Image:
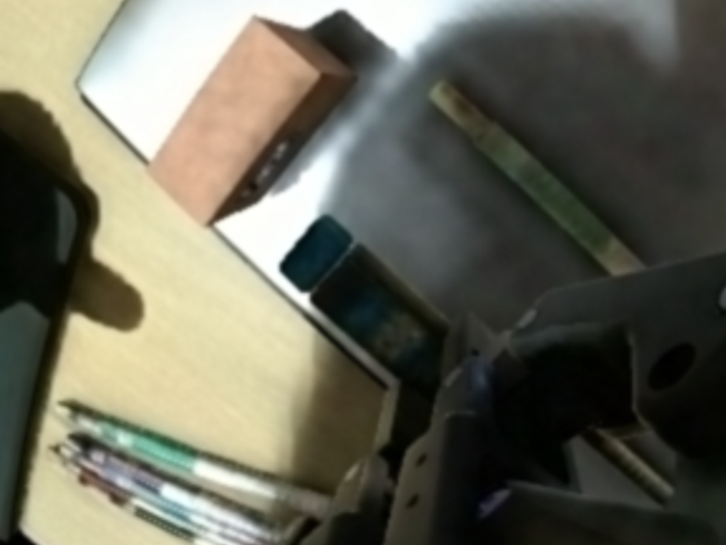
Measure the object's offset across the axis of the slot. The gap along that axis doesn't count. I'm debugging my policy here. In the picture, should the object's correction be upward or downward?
Upward
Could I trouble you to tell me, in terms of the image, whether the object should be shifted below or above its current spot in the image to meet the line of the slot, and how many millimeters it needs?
Above, 8.3 mm
